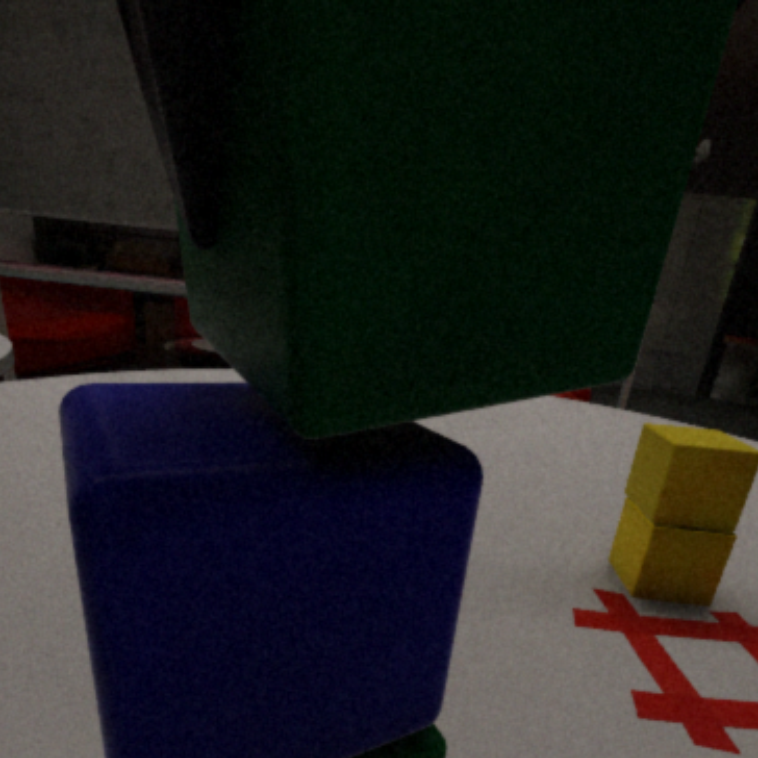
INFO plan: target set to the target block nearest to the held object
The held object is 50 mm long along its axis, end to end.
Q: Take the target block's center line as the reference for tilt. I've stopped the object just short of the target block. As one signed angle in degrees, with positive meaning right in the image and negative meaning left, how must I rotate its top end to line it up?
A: 4°
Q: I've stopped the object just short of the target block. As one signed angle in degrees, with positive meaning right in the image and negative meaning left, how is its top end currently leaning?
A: -4°
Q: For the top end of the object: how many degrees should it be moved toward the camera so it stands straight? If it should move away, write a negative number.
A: -8°
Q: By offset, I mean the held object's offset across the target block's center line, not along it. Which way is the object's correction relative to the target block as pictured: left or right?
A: Left
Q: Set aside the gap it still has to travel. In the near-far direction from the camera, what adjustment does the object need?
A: Move it nearer the camera.
